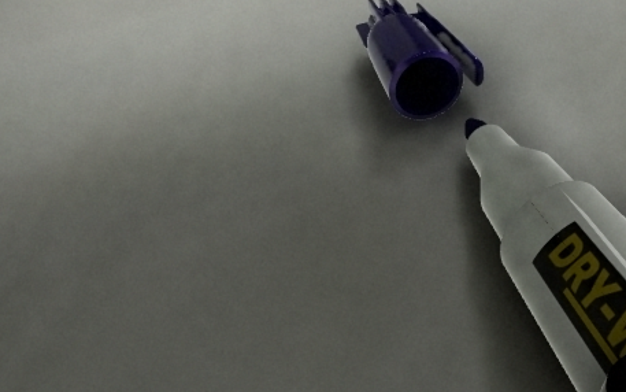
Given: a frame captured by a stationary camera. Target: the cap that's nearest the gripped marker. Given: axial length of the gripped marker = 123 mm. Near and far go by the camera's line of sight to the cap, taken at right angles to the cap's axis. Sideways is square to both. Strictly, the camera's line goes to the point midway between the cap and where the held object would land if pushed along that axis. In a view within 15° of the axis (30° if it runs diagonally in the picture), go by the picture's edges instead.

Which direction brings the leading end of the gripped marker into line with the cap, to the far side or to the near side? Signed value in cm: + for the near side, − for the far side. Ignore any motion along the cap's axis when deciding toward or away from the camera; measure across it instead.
0.38
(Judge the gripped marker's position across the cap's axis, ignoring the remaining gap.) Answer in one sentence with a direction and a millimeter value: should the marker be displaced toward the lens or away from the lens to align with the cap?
It should be displaced 3.8 mm toward the lens.
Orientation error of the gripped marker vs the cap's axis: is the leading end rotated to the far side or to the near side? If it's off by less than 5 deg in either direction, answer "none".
none
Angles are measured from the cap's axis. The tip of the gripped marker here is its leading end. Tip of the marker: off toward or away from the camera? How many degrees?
Away, 4°
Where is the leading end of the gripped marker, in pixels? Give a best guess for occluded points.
(469, 121)
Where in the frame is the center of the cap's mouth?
(427, 87)
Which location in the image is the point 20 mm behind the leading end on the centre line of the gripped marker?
(521, 189)
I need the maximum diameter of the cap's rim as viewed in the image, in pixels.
67
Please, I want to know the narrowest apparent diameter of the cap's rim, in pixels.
54
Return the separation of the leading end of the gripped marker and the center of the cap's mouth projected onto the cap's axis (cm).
1.12
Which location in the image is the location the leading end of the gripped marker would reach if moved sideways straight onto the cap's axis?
(447, 116)
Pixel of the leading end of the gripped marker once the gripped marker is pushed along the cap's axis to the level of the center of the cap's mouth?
(447, 92)
